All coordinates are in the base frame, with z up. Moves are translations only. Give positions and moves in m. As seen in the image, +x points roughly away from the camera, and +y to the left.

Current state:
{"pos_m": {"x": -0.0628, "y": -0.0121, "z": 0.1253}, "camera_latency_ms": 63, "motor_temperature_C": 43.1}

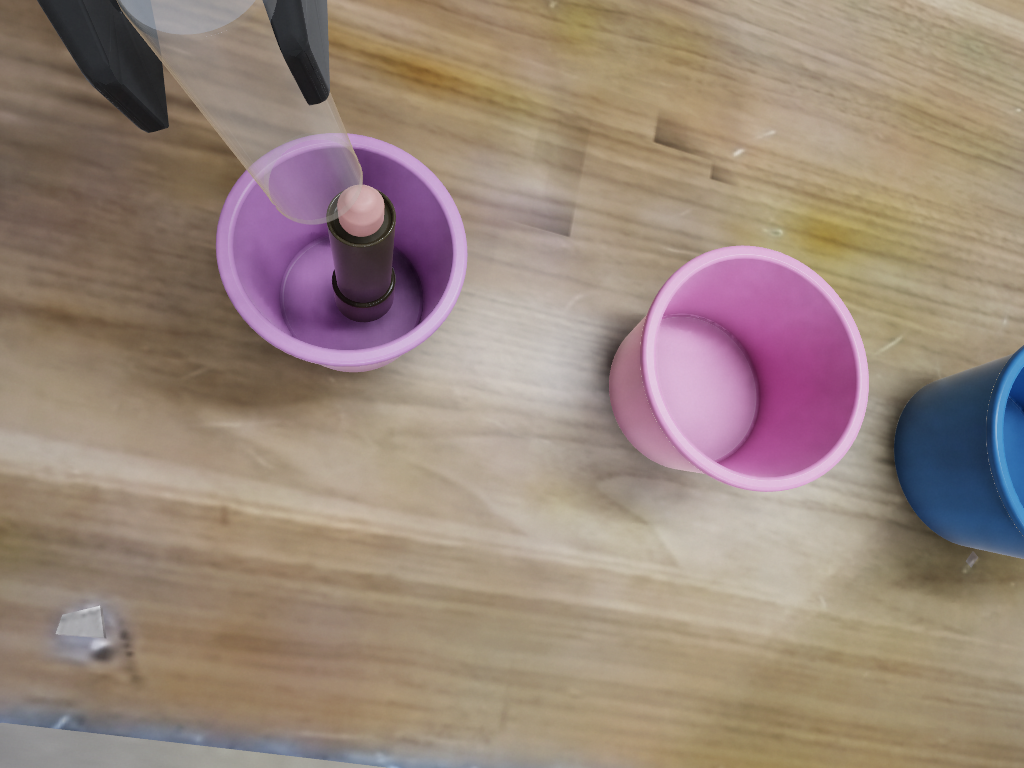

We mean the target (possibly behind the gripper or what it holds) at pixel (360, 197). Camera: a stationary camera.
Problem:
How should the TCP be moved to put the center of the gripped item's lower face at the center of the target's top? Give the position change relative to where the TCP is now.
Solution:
{"x": -0.0024, "y": -0.0093, "z": -0.0017}
